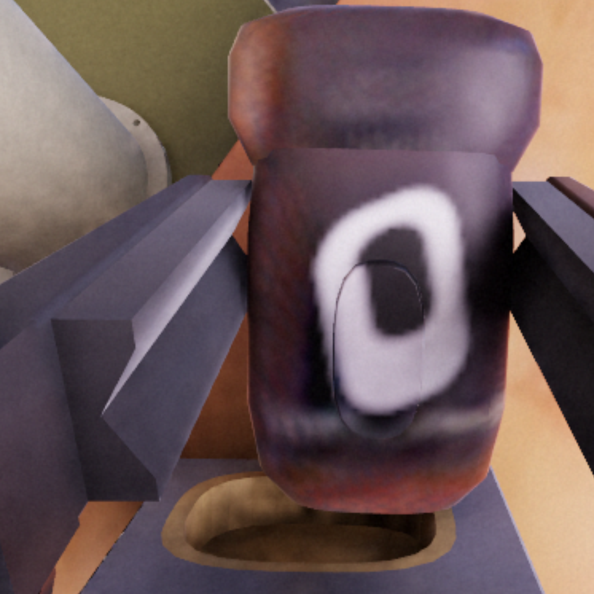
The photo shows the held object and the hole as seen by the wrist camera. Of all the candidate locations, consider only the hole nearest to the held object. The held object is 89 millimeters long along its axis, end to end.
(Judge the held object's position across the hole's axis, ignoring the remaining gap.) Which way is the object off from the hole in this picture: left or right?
right

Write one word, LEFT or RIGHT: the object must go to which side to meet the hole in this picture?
LEFT

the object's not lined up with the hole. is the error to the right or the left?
to the right

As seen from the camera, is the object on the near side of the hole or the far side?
far
